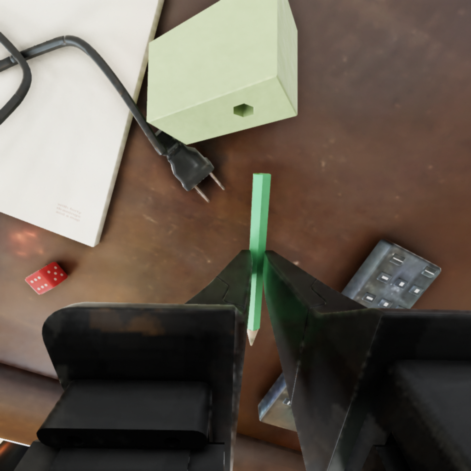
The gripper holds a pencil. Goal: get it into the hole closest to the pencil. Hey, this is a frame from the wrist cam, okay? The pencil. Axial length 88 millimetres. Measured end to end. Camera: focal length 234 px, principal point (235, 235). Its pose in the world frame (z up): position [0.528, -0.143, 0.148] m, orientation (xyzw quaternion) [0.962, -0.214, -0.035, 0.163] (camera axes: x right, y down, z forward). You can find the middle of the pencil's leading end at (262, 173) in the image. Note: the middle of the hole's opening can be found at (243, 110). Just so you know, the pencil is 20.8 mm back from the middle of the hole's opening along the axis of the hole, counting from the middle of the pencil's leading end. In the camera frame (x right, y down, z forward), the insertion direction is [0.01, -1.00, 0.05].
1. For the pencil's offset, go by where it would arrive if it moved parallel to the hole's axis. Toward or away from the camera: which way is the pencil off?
Away from the camera
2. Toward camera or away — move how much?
9.7 mm toward the camera.
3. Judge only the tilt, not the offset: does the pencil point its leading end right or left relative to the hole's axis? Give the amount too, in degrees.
right, 2.5°
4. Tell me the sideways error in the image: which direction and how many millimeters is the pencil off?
Right, 7.2 mm
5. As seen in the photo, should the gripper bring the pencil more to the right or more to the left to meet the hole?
It should bring it more to the left.
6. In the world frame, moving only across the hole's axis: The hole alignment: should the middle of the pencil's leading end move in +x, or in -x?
-x
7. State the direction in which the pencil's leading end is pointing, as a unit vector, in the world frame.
[0.45, 0.89, 0.00]
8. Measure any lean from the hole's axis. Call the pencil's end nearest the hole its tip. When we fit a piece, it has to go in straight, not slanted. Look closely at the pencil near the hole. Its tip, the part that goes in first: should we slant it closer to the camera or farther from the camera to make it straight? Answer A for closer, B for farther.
B
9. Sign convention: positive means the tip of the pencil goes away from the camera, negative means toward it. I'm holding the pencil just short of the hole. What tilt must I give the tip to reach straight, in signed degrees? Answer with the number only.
21.9
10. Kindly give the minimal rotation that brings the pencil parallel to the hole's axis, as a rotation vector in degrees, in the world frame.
[-20, 10, 1]
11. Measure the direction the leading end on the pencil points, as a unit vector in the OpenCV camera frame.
[0.03, -0.94, -0.33]
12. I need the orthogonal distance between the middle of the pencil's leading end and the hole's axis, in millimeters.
12.1 mm
